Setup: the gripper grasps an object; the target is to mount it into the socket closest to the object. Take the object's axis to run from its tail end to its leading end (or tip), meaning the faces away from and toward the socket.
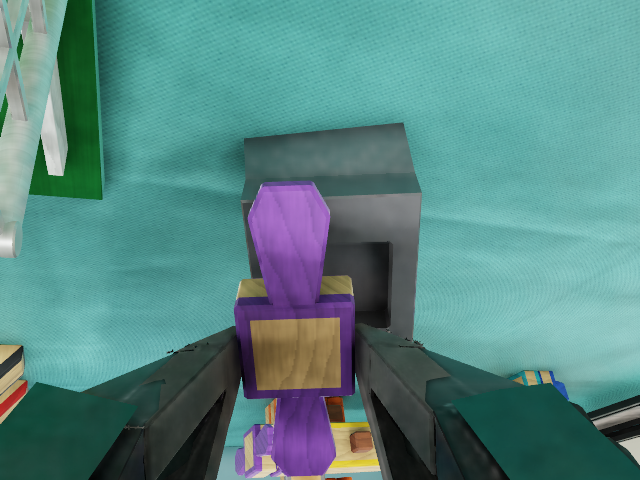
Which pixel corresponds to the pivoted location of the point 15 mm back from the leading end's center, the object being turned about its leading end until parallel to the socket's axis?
(296,357)
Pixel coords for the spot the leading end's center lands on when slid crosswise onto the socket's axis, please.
(339,326)
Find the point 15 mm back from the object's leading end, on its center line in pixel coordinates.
(297,353)
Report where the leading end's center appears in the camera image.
(298,321)
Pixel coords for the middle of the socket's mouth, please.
(337,288)
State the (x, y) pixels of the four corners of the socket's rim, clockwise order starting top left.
(279,245), (393,241), (390,327), (287,331)
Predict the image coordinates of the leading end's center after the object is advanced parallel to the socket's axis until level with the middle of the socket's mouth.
(299,284)
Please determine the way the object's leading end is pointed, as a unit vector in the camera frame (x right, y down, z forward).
[-0.02, -0.44, 0.90]
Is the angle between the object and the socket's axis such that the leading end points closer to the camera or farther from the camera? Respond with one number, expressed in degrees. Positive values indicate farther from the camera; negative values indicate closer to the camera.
6
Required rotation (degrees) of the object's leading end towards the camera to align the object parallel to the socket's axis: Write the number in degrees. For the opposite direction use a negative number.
6
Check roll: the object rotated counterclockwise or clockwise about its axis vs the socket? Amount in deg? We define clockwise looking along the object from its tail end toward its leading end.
clockwise, 1 degree
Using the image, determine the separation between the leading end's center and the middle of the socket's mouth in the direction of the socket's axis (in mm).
18.1 mm
